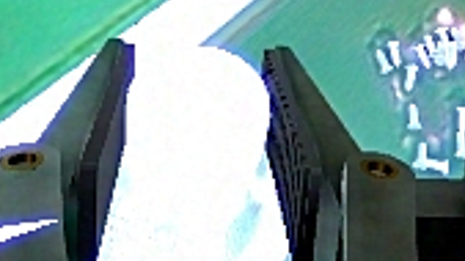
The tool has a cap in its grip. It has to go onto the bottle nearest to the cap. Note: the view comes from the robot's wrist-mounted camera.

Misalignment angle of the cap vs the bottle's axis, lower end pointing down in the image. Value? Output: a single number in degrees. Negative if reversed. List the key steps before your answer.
Lower end at (195, 135)
10 mm back along its center line: (197, 115)
If it were straight, that would be at (197, 123)
The difference has a component of 9.1 px up in the image
At about 3.97 px/mm, that's 9.1 / 3.97 = 2.3 mm
Its upper end leans asin(2.3 / 10) = 13° that way, so its lower end points down in the image
Answer: 13
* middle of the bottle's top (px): (199, 162)
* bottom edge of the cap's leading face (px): (193, 203)
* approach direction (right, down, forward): [-0.12, 0.52, 0.84]
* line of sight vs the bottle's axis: 14 degrees
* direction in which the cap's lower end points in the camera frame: [-0.11, 0.70, 0.70]
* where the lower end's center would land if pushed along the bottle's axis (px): (192, 160)
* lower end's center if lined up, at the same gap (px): (204, 137)
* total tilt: 13 degrees
